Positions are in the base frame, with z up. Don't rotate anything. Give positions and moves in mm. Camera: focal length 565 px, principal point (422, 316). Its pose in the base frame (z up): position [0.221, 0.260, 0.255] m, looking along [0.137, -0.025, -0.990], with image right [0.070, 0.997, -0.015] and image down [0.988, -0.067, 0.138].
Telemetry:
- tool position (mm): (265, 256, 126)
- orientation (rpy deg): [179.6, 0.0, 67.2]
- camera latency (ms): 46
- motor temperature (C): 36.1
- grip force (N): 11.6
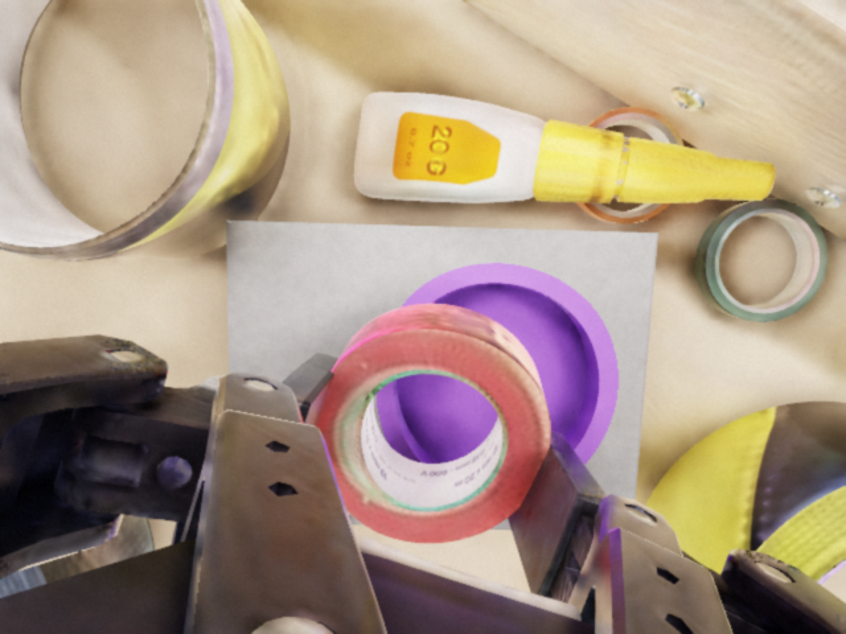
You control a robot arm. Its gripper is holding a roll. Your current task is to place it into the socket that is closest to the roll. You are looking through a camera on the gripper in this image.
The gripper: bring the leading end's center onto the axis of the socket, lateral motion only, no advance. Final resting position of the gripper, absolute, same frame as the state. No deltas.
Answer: (266, 272, 126)
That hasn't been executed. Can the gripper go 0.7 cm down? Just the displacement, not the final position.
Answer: (0, 0, -7)
